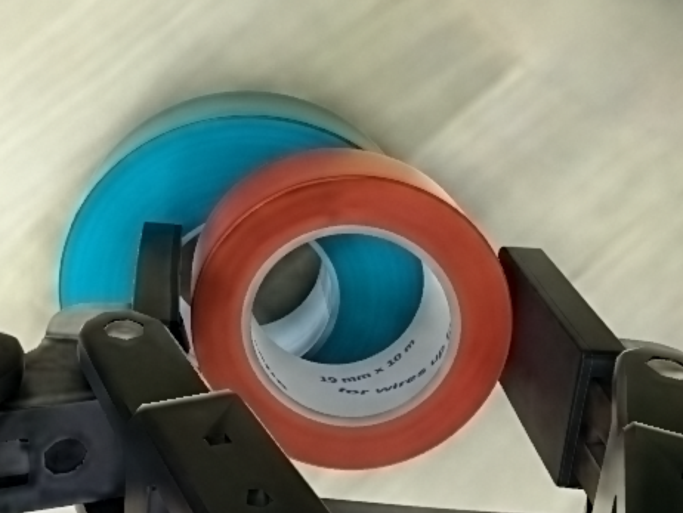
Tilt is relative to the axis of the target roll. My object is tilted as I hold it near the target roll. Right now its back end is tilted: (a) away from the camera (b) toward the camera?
b
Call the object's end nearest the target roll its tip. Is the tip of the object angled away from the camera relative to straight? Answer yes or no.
yes
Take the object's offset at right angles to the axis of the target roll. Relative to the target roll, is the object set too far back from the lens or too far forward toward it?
Too far forward toward the lens, 2 mm.
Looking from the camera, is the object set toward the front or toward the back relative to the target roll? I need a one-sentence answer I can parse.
It is set toward the front.
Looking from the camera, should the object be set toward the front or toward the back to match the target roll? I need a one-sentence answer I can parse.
It should be set toward the back.
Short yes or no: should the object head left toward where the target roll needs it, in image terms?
Yes
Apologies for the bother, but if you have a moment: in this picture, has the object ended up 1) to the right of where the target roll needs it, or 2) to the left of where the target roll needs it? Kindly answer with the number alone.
1
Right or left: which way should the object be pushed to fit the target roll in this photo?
It should be pushed to the left.
